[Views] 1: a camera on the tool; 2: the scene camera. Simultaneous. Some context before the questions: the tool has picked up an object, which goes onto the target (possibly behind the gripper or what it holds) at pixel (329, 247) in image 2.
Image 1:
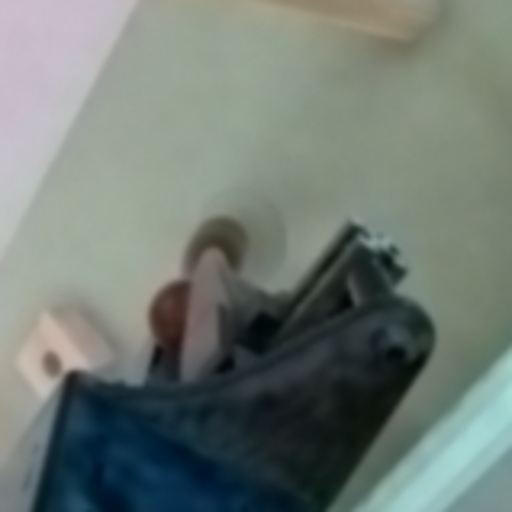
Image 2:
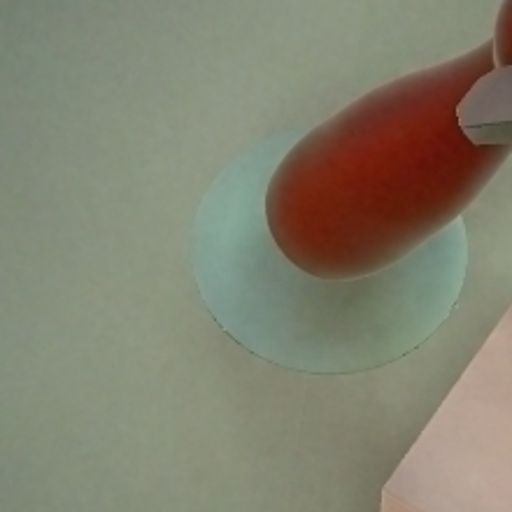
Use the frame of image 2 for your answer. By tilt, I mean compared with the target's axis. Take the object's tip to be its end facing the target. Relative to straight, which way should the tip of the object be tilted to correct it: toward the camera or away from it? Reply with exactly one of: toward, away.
toward
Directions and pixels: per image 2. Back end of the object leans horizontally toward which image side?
Right
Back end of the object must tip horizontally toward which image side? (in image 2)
Left
